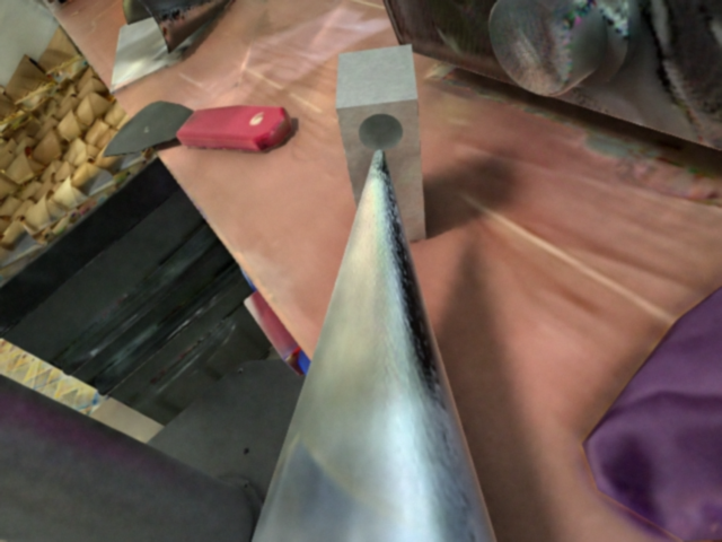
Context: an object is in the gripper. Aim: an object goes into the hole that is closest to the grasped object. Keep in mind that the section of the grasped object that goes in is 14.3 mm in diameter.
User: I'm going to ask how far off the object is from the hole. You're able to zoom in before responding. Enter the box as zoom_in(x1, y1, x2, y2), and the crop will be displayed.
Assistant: zoom_in(230, 20, 450, 240)
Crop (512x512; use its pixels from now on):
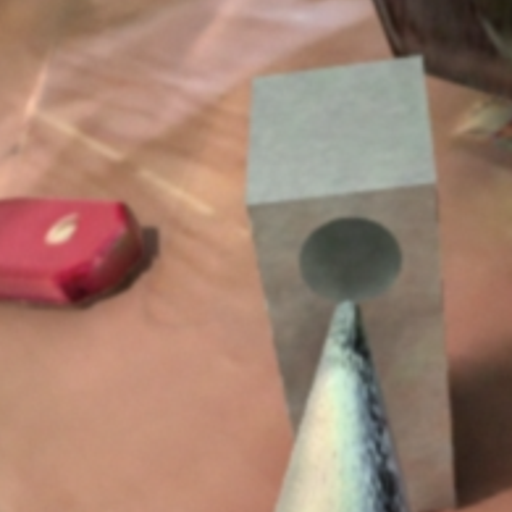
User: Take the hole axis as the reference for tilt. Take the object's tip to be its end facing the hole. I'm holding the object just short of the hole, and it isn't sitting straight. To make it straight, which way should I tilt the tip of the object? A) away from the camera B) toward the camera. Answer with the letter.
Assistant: A
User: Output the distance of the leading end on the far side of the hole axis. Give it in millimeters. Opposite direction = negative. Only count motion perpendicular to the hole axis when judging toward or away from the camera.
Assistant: +5
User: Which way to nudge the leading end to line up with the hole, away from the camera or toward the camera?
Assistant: toward
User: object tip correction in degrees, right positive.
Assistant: -2
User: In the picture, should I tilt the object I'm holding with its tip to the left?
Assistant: Yes
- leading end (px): [348, 300]
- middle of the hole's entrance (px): [350, 261]
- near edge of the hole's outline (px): [348, 217]
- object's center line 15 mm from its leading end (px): [347, 377]
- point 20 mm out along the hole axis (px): [353, 345]
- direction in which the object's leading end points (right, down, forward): [0.03, -0.89, 0.45]
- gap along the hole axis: 3 mm
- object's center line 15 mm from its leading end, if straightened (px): [350, 363]
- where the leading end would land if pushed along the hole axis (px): [348, 289]
